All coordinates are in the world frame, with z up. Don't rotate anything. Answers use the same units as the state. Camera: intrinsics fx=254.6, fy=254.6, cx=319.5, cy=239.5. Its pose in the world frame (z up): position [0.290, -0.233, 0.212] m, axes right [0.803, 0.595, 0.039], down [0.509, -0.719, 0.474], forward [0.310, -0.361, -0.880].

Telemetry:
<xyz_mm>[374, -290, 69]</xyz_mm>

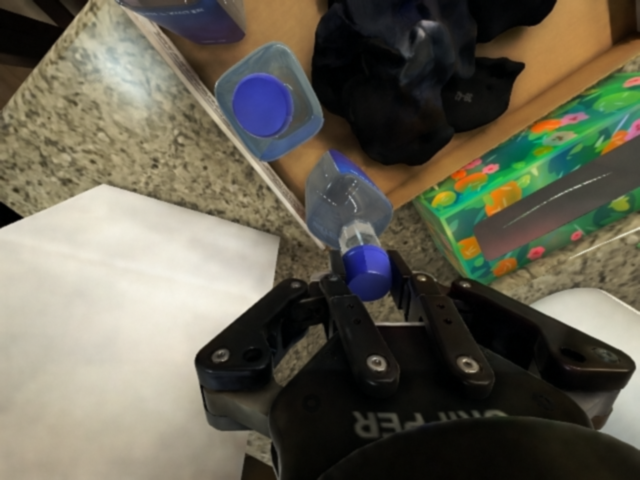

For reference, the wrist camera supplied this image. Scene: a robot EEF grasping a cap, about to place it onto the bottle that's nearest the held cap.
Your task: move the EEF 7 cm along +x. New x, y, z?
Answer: [444, -290, 69]
